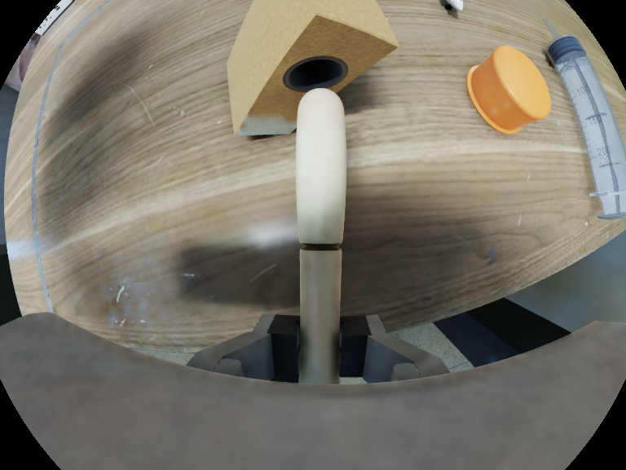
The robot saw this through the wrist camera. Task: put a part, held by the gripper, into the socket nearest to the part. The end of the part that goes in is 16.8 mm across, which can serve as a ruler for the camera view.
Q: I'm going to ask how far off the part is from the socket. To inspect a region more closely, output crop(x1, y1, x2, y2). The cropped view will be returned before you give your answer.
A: crop(190, 0, 490, 300)
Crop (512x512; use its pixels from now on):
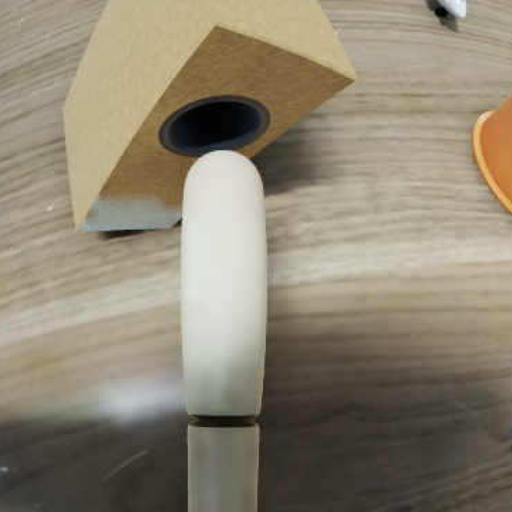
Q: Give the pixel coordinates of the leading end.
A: (223, 156)
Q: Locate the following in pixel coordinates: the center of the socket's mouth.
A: (215, 129)
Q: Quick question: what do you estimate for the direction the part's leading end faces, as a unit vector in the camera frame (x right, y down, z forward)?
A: [0.01, -1.00, -0.01]
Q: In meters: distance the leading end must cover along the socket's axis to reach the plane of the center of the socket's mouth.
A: 0.0076 m
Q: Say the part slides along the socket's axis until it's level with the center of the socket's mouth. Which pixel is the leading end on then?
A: (216, 129)
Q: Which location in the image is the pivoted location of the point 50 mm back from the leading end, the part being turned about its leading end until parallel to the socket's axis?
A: (274, 385)
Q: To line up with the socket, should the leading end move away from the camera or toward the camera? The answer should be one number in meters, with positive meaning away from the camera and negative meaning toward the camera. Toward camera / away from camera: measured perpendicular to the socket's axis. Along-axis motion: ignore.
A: -0.0003
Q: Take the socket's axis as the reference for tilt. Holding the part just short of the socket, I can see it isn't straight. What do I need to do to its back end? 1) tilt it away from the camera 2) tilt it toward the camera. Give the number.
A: 1
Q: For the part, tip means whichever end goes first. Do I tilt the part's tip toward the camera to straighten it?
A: Yes.
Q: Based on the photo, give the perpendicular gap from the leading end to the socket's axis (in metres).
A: 0.0004 m
